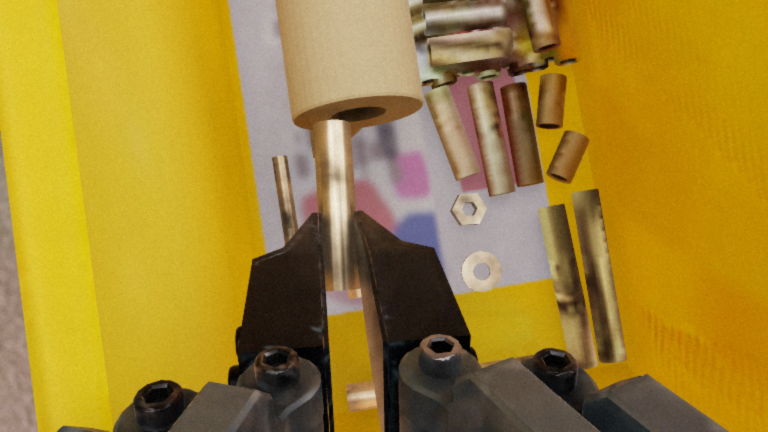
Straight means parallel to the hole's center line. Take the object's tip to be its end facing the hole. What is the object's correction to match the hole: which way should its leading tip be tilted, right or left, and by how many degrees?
Left, 5 degrees
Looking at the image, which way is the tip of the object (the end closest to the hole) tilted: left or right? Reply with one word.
right
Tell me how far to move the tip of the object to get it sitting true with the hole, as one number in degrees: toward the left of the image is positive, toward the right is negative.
5°
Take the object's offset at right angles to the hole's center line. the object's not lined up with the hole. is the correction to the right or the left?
to the right
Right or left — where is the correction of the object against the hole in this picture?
Right
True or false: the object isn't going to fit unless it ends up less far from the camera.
False
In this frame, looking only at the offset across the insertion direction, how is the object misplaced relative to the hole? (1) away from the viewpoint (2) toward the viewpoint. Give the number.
2
